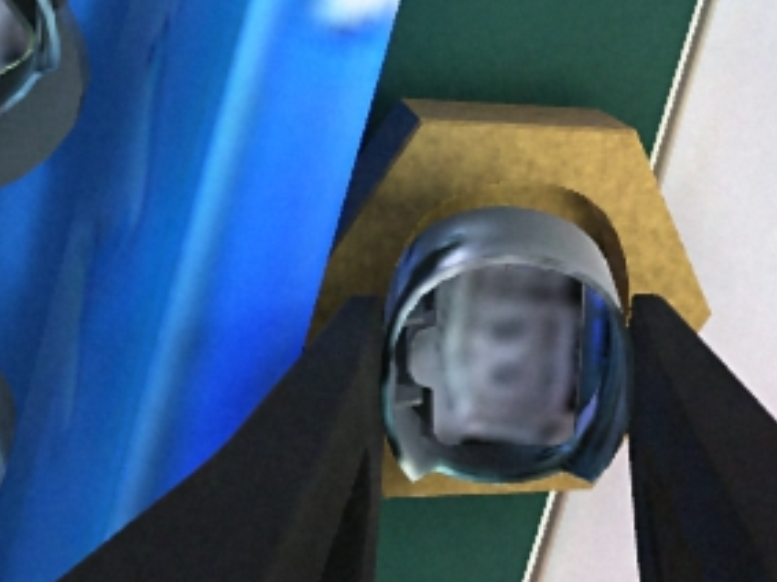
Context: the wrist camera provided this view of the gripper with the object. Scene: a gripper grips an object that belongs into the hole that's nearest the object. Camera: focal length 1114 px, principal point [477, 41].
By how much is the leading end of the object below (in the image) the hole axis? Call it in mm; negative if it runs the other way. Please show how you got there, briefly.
Leading end at [500, 326], hole at [511, 314]
Gap along the axis ≈ 11.6 mm
Pushed straight in, it lands at [474, 289]
Its miss has a component of 28.8 px toward the top of the picture
Scale that way ≈ 8.01 px/mm
Offset = 28.8 / 8.01 = 3.6 mm
=> -3.6
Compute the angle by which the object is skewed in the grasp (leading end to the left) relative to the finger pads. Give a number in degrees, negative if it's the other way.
+3
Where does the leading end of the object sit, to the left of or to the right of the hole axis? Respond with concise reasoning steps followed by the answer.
Leading end at [500, 326], hole at [511, 314]
Gap along the axis ≈ 11.6 mm
Pushed straight in, it lands at [474, 289]
Its miss has a component of 37.0 px to the left
Scale that way ≈ 8.13 px/mm
Offset = 37.0 / 8.13 = 4.6 mm
=> Left
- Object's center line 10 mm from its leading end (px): [506, 374]
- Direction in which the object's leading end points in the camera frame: [-0.04, -0.23, 0.97]
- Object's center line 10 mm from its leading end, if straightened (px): [527, 364]
